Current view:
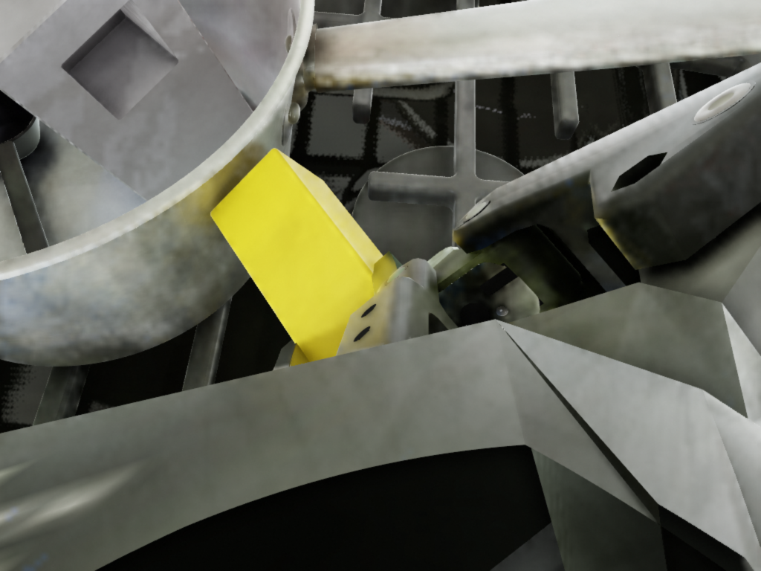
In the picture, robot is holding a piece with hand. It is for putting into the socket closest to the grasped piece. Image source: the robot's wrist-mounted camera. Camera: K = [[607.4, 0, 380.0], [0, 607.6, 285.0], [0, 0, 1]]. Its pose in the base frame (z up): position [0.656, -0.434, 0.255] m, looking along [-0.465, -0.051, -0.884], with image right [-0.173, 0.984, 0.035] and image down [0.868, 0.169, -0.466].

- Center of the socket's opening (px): (124, 63)
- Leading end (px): (268, 195)
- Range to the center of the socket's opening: 22.2 cm
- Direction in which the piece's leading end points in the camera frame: [-0.56, -0.73, 0.40]
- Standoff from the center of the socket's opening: 67.0 mm
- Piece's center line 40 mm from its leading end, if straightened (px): (363, 280)
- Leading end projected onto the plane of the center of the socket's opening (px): (134, 76)

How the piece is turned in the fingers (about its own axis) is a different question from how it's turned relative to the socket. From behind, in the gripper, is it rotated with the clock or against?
against

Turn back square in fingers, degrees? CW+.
+5°

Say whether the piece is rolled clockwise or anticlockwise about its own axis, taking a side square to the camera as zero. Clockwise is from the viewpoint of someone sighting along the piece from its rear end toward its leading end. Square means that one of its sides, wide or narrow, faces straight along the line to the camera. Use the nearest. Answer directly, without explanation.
Anticlockwise

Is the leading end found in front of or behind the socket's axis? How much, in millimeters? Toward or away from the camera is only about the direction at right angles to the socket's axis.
Behind, 6.3 mm

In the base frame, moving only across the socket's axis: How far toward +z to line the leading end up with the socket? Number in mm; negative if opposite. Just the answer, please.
6.2

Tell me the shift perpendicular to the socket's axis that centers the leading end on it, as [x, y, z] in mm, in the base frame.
[1.3, -0.9, 6.2]

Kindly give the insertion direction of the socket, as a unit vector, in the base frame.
[-0.57, -0.83, 0.00]

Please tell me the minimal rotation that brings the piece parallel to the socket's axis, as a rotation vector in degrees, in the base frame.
[-1, 1, 12]

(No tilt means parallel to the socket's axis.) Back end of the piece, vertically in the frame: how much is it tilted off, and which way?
10°, down

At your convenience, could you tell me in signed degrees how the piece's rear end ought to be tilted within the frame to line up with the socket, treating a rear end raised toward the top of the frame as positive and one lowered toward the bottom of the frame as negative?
+10°

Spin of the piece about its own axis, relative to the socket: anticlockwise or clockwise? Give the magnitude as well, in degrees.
Anticlockwise, 14°

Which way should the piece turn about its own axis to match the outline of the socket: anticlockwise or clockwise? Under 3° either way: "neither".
Clockwise

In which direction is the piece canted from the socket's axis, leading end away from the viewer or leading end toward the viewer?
Away
